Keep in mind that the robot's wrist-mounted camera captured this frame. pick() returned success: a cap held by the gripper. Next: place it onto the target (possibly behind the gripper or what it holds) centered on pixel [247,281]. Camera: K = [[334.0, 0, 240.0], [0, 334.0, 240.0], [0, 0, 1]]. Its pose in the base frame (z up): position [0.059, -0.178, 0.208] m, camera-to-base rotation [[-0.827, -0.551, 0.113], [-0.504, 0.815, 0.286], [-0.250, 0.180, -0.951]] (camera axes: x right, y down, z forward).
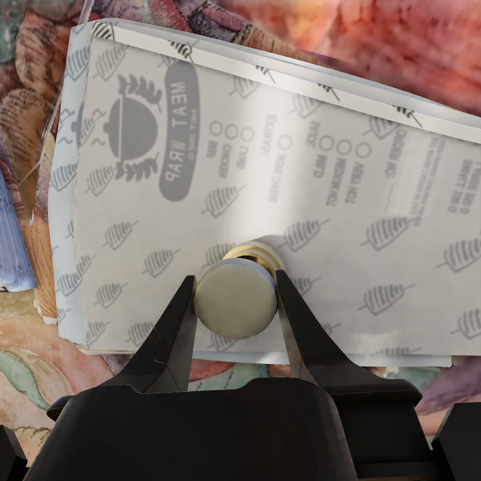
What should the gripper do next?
Swing the cap's tail end 12° to the left and 6° toward the top of the picture, pivoting on its leading end. Then push it straight on.
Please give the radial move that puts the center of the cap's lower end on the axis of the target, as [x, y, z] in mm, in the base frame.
[0.0, 0.5, 0.0]
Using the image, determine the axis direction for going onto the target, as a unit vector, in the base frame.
[0.00, 0.00, -1.00]
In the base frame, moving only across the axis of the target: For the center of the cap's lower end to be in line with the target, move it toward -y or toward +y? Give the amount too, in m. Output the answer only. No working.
0.0005 m +y
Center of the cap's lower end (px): (236, 295)
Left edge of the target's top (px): (218, 279)
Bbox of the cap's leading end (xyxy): [196, 257, 277, 331]
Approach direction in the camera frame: [0.25, -0.18, 0.95]
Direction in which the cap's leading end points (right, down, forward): [0.05, -0.29, 0.96]
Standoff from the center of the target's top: 0.0245 m
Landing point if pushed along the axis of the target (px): (248, 280)
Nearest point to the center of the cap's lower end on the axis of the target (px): (236, 296)
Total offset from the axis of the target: 0.0005 m
